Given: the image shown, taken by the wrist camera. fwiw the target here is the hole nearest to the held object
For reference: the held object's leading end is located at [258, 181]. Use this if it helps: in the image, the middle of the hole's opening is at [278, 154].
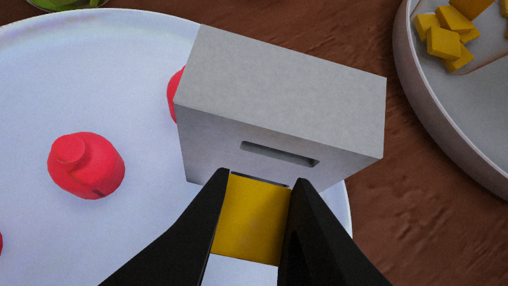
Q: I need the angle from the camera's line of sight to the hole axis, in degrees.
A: 69
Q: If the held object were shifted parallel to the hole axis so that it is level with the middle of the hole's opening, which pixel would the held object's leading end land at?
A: [265, 151]
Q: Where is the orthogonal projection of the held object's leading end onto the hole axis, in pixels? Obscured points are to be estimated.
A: [273, 185]
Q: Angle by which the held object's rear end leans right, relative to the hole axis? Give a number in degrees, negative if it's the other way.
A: +1
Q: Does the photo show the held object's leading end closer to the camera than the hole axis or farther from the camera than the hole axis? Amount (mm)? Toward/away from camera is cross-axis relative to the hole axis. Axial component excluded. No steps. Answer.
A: 0.1 mm closer
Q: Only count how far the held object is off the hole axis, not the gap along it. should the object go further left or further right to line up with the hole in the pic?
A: further right
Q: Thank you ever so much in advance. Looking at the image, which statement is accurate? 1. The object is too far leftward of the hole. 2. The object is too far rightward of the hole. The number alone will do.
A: 1
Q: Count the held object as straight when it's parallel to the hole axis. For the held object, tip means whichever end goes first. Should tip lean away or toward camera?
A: away
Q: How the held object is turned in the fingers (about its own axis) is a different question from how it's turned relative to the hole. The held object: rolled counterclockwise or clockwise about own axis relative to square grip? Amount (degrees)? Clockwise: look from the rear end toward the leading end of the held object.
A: 6° clockwise
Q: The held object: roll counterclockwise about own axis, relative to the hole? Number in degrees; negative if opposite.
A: -6
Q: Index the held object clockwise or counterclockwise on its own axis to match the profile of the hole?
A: counterclockwise
